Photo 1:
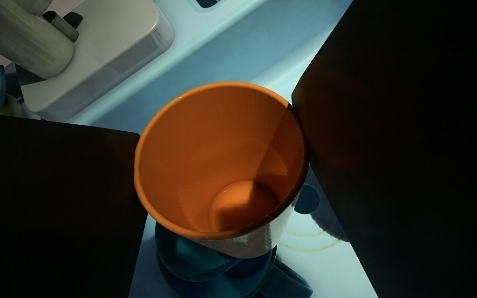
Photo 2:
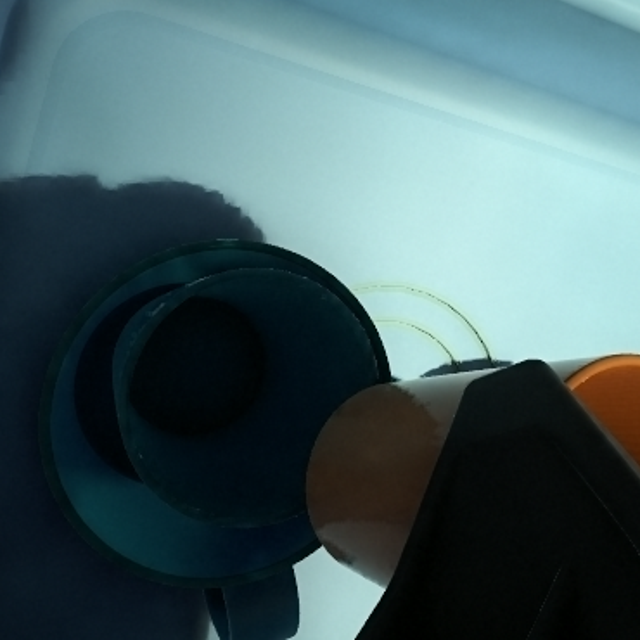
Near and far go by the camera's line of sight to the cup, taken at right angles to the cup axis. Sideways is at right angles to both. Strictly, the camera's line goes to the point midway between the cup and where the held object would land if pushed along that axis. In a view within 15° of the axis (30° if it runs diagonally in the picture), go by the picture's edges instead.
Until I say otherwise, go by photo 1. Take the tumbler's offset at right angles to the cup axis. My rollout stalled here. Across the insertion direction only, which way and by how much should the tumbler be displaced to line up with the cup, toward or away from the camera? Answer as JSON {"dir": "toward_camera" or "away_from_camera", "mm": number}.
{"dir": "away_from_camera", "mm": 21.7}

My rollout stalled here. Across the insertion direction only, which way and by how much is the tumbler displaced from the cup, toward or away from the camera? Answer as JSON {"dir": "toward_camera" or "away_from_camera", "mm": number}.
{"dir": "toward_camera", "mm": 21.7}

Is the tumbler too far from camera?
No

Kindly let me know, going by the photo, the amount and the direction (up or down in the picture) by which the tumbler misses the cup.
Up, 7.8 mm

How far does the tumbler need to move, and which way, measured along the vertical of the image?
7.8 mm toward the bottom

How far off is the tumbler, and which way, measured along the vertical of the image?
7.8 mm toward the top

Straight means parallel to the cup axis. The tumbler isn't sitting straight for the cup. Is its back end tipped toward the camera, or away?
Toward

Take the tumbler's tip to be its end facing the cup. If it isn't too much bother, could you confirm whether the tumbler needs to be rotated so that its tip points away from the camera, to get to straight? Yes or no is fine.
No

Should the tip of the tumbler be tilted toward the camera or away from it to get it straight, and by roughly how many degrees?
Toward the camera, 5°

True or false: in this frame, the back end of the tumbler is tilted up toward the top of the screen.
True

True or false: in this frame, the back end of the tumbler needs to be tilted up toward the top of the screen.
False
